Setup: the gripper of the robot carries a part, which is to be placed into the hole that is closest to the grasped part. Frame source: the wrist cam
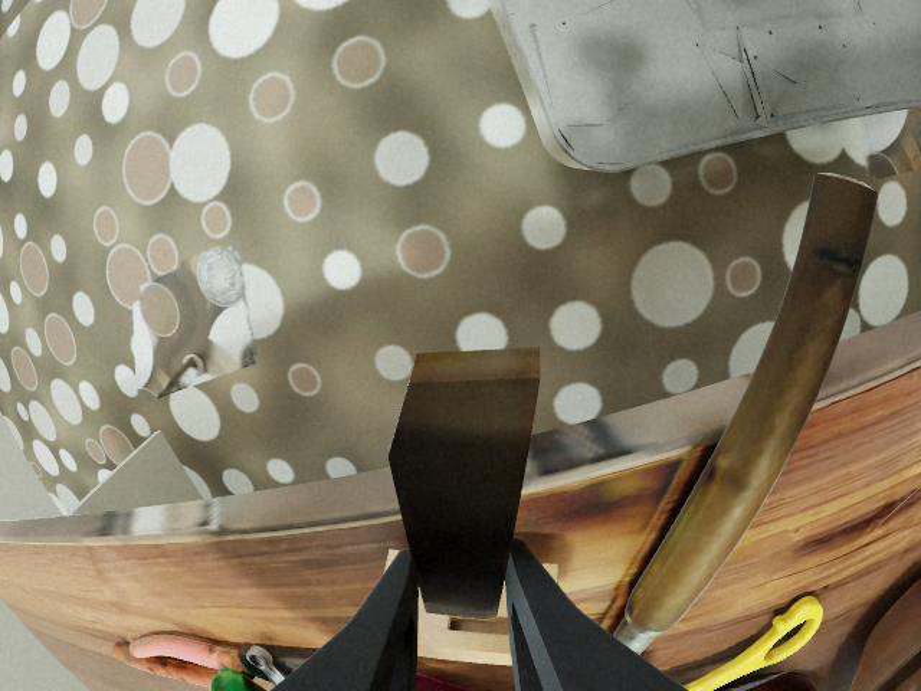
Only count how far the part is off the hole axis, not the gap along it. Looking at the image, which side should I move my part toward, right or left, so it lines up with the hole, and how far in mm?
Right, 5.1 mm
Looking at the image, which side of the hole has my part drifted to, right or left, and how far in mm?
Left, 5.1 mm
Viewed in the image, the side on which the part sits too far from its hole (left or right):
Left
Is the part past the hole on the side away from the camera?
No
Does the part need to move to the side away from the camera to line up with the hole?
Yes
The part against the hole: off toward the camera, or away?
toward the camera
